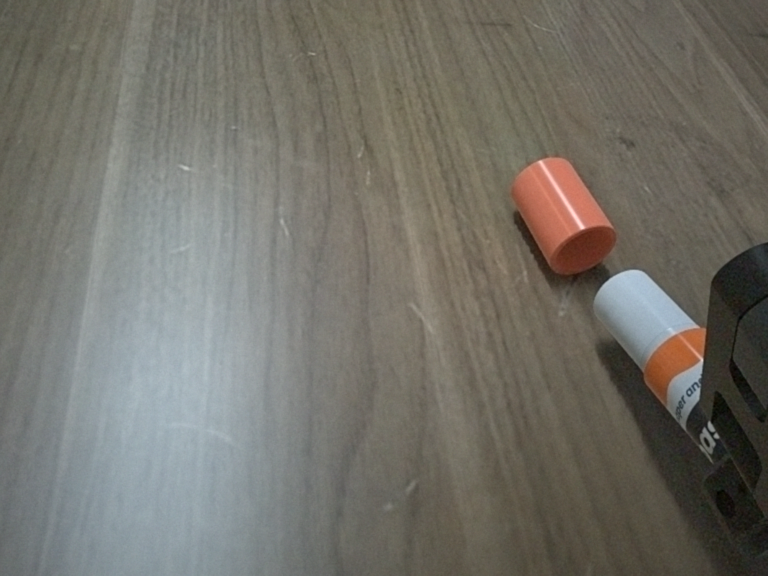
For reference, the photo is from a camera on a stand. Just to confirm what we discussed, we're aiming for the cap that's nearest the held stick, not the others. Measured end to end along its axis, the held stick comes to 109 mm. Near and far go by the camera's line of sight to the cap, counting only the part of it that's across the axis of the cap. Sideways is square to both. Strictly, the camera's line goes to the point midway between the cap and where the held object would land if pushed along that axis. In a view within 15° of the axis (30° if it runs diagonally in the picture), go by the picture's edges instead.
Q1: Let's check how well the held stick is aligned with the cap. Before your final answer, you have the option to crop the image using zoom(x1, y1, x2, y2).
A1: zoom(480, 210, 750, 480)
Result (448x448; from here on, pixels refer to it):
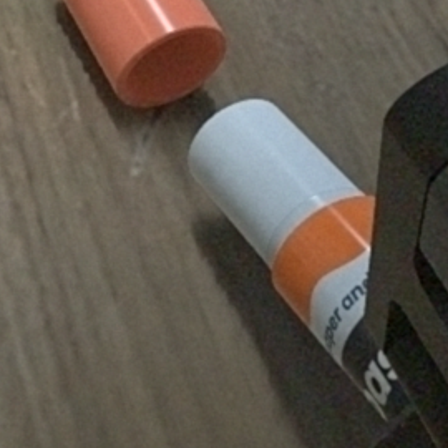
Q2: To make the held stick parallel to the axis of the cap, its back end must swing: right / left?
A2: Left
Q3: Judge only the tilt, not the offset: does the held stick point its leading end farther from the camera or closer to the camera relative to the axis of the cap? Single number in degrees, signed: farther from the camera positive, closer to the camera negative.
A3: 12
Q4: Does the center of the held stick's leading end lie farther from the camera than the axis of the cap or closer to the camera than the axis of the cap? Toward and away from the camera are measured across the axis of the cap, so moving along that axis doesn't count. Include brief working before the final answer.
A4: Leading end at (234, 142), cap at (172, 68)
Gap along the axis ≈ 23.5 mm
Pushed straight in, it lands at (180, 55)
Its miss has a component of 7.1 px closer to the camera
Scale that way ≈ 2.52 px/mm
Offset = 7.1 / 2.52 = 2.8 mm
Answer: Closer
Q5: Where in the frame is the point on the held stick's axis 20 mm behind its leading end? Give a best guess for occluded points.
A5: (293, 206)
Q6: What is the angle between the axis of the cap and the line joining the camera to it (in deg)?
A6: 59
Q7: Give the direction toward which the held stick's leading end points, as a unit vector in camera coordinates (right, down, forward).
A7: [-0.30, -0.58, 0.76]
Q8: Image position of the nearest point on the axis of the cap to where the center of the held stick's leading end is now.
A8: (225, 154)
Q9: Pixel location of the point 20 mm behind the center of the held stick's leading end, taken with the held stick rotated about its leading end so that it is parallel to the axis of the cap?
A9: (285, 223)
